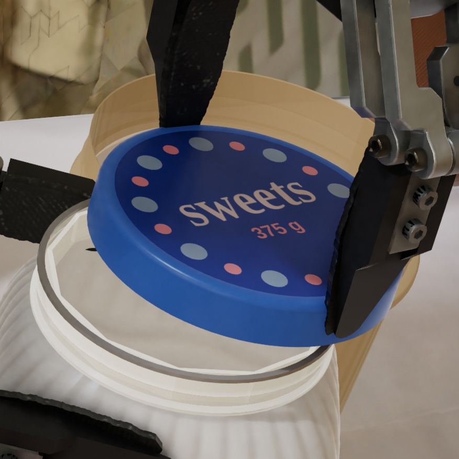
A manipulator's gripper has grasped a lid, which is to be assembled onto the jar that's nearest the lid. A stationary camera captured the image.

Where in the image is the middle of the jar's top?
x=192, y=278
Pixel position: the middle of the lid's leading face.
x=242, y=246
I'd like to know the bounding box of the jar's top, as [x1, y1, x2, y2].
[37, 188, 343, 379]
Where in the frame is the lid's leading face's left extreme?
x=90, y=200
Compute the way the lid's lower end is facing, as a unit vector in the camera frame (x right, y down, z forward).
[-0.25, 0.80, 0.54]
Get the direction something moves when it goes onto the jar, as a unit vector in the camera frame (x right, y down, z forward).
[-0.21, 0.80, 0.57]
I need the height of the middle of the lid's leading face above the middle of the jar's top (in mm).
7.6 mm
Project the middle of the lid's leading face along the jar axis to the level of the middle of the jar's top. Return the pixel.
x=236, y=268
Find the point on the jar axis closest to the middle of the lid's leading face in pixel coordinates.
x=198, y=256
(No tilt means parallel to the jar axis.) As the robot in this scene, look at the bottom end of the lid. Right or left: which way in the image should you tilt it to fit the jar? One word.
right
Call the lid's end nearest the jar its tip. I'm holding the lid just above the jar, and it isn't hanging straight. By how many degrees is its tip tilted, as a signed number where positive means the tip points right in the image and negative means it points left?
-2°
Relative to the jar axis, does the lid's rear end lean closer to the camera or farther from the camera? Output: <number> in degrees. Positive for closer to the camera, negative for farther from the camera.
-2
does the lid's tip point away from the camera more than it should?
no
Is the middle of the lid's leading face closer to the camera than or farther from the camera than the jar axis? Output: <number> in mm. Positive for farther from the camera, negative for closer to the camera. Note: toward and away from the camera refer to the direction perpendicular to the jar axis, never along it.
+10.3
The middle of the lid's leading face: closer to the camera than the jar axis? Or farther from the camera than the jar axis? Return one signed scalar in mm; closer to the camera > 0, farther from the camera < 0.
-10.3
